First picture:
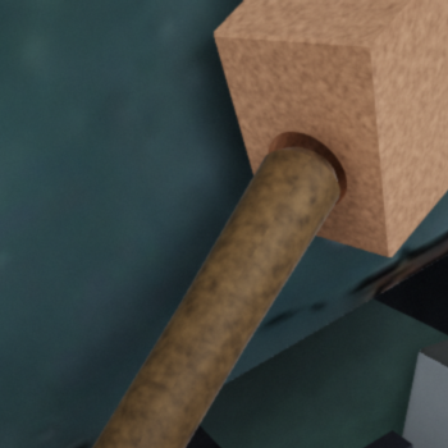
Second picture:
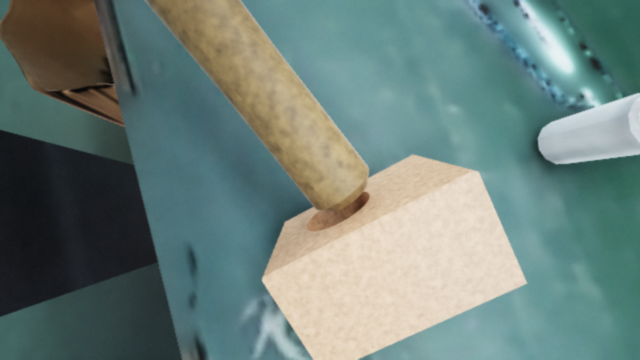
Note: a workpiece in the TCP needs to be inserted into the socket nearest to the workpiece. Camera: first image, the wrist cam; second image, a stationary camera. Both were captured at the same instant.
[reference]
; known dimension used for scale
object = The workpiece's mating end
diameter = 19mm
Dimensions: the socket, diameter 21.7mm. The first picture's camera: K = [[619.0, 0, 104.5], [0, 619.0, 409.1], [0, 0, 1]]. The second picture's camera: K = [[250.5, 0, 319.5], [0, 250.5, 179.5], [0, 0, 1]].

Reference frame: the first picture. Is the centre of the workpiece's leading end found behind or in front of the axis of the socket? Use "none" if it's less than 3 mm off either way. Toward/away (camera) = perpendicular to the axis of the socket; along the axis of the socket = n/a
in front
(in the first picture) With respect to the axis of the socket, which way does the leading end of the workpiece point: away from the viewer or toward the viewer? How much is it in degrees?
toward, 3.6 degrees
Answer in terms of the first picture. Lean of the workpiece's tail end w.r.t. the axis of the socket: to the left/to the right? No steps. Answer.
right
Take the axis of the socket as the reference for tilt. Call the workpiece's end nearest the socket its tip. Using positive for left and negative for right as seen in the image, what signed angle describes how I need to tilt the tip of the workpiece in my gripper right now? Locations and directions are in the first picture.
-10.3°
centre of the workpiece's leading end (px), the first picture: (306, 168)
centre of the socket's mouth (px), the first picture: (306, 171)
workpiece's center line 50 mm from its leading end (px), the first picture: (195, 355)
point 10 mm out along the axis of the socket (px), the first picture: (280, 200)
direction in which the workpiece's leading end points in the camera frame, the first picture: [0.52, -0.85, 0.08]
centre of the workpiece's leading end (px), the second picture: (347, 194)
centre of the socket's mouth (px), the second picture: (337, 210)
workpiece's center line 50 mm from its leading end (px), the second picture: (224, 41)
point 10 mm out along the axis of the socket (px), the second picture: (321, 182)
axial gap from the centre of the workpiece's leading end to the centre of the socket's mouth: 0.004 m
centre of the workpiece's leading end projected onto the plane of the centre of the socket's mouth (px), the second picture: (353, 206)
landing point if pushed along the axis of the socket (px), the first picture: (317, 156)
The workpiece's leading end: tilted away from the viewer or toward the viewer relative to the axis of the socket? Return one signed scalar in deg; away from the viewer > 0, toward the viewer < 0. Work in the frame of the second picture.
4.9
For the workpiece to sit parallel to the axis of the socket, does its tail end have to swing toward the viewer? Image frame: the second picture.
no
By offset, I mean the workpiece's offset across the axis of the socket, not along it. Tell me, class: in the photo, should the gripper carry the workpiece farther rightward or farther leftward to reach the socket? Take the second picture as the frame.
It should carry it farther leftward.
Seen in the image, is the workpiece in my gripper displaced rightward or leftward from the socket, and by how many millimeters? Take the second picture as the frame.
Rightward, 5 mm
